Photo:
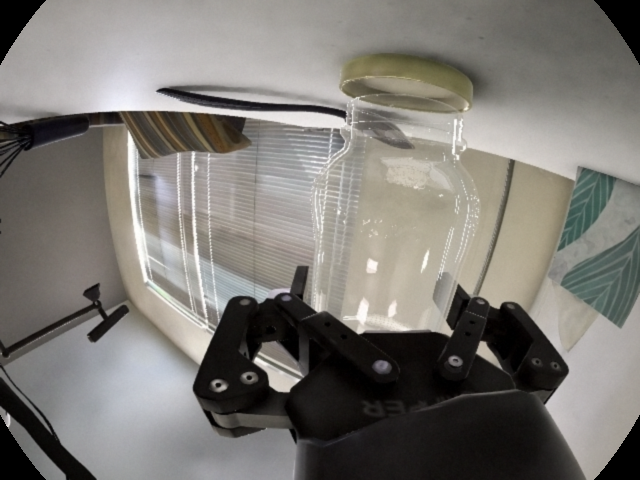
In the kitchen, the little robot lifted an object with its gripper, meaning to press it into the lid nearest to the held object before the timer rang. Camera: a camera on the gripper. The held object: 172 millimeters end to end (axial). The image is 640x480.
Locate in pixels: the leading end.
(405, 110)

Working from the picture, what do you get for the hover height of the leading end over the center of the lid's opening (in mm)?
6

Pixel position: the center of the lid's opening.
(405, 97)

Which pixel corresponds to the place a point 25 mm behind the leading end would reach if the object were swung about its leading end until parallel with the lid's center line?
(399, 157)

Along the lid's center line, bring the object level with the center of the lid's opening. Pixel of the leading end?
(406, 99)

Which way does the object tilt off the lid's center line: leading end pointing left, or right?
Left

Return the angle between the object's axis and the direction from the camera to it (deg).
76

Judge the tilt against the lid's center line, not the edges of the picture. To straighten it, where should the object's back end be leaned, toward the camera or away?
It should be leaned away from the camera.

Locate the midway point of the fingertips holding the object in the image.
(372, 273)

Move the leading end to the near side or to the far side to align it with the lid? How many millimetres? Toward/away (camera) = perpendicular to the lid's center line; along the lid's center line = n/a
Unclear from this view: somewhere between 11 mm to the near side and 1 mm to the near side. A closer look or another angle would help.

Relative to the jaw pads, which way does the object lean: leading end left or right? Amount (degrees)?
1 degree right

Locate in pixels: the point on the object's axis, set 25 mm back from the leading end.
(402, 157)

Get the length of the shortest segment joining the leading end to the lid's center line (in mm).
3
